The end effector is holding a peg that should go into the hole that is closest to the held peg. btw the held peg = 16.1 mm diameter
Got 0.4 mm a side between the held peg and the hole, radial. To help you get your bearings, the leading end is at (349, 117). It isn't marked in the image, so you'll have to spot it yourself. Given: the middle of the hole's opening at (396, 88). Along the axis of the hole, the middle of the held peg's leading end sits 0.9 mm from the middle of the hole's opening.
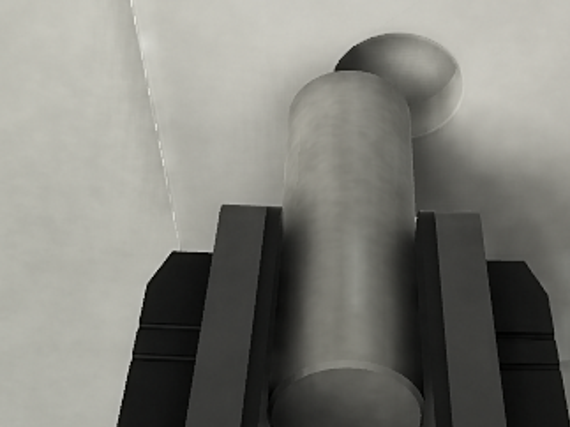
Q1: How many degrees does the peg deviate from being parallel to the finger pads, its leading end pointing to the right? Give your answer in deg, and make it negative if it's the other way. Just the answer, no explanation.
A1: 0

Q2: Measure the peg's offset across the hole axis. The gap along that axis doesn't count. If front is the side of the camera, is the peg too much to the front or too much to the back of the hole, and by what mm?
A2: Too much to the back, 4.0 mm.

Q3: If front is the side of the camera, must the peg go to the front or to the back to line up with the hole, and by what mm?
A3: To the front, 4.0 mm.

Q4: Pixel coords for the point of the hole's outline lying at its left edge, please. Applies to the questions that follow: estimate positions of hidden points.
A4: (330, 89)

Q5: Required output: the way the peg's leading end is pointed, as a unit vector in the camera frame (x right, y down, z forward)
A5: [-0.02, -0.58, 0.82]

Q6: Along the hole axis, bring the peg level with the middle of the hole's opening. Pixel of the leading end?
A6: (349, 113)

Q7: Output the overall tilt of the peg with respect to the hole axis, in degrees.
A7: 0
